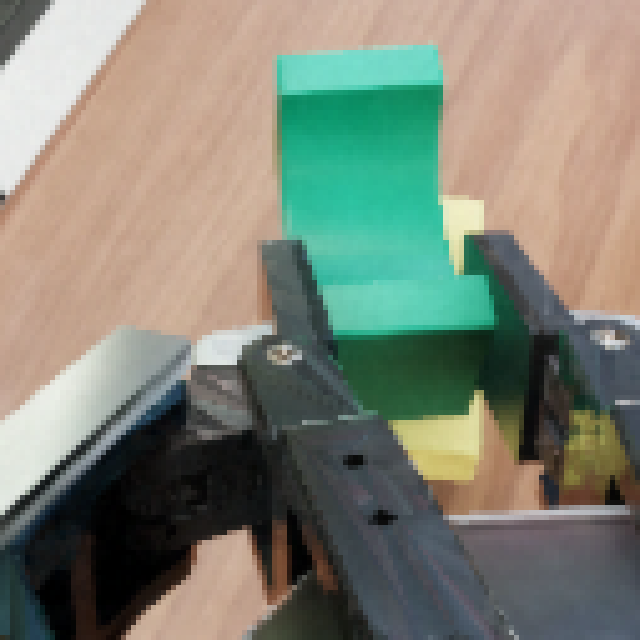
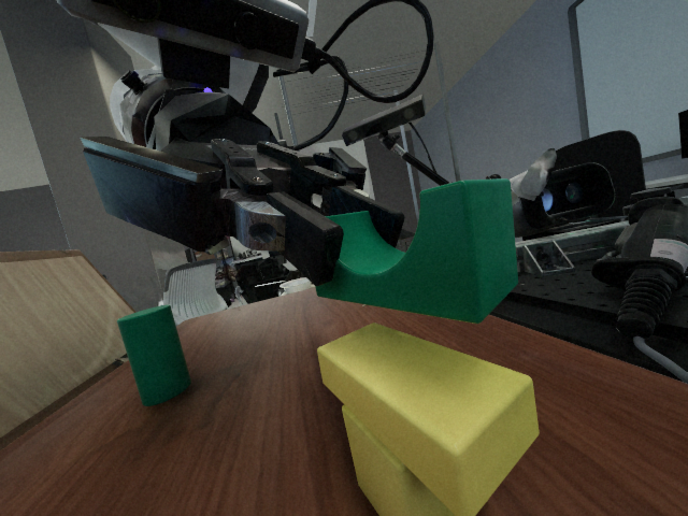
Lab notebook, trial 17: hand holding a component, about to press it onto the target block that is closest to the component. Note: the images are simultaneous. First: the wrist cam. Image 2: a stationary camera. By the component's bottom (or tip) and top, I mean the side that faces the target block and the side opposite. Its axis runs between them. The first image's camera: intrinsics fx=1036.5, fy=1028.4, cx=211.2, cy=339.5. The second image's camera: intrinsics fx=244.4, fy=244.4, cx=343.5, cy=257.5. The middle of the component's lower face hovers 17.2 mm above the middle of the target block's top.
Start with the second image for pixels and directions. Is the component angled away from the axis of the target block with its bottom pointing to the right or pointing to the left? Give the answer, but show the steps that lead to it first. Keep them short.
Bottom at [401, 292]
20 mm back along its center line: [392, 233]
If it were straight, that would be at [390, 233]
The difference has a component of 1.8 px to the right
At about 3.12 px/mm, that's 1.8 / 3.12 = 0.6 mm
Its top leans asin(0.6 / 20) = 2° that way, so its bottom points to the left
Answer: Left
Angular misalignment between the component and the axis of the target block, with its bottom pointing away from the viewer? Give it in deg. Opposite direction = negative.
2
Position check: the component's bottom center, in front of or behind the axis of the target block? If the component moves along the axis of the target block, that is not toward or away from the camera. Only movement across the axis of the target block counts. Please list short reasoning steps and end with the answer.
The second image: bottom at [401, 292], target block at [396, 358]
The first image: bottom at [363, 280], target block at [411, 312]
Let g be the gap along the axis, d the offset away from the second image's camera, and s the offset to the right in the second image
s ≈ 5.6 mm
In the second image it looks 19.8 mm out along the axis: 0.87 g + 0.49 d - 0.02 s = 19.8
In the first image it looks 3.8 mm out along the axis: 0.52 g - 0.74 d + 0.43 s = 3.8
Solving: g = 17.2 mm, d = 10.2 mm
Answer: Behind
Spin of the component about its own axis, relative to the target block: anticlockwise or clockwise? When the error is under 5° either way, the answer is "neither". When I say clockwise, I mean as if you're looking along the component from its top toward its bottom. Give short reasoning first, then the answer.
Across its bottom, its midline runs from [343, 286] to [504, 302]
Matched to the target block, that would run from [353, 282] to [494, 309]
So it's rolled about 10° anticlockwise
Answer: Anticlockwise
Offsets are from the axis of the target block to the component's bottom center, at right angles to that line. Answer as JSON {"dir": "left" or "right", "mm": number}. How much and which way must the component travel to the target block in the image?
{"dir": "left", "mm": 5.6}
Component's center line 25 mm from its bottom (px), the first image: [375, 195]
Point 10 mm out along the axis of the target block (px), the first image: [417, 286]
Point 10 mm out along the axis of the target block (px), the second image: [390, 327]
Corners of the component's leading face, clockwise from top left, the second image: [316, 297], [366, 277], [520, 285], [481, 326]
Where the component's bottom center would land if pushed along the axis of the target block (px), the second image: [410, 340]
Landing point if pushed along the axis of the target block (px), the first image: [356, 325]
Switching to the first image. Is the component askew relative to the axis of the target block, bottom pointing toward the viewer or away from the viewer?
Toward
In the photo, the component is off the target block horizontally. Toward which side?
The left side
